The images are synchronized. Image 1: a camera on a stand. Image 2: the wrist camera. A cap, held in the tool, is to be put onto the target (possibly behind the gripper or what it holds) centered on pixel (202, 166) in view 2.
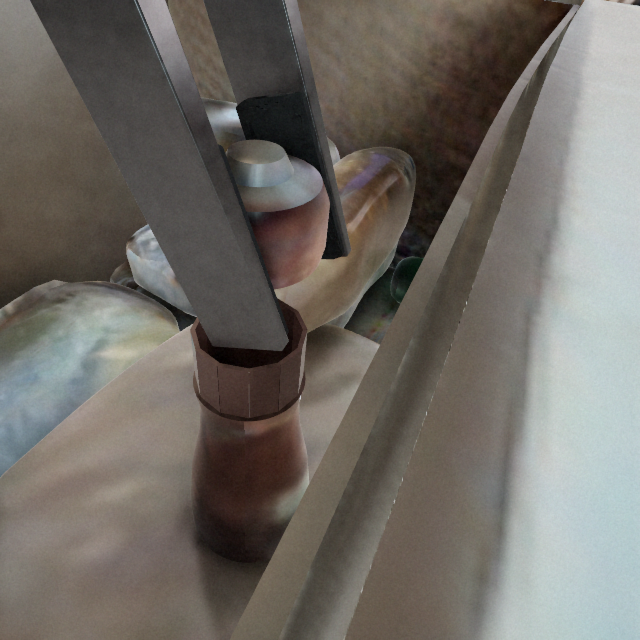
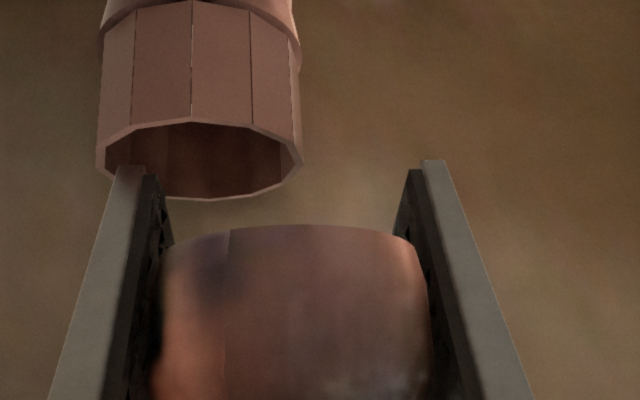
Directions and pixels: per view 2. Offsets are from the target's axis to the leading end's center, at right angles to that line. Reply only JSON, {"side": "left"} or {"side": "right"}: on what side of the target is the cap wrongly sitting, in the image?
{"side": "right"}
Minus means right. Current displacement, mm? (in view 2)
-13.5 mm
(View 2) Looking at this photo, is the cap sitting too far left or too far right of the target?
It's sitting too far right.
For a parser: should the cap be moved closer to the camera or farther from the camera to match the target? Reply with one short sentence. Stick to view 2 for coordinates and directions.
It should be moved farther from the camera.
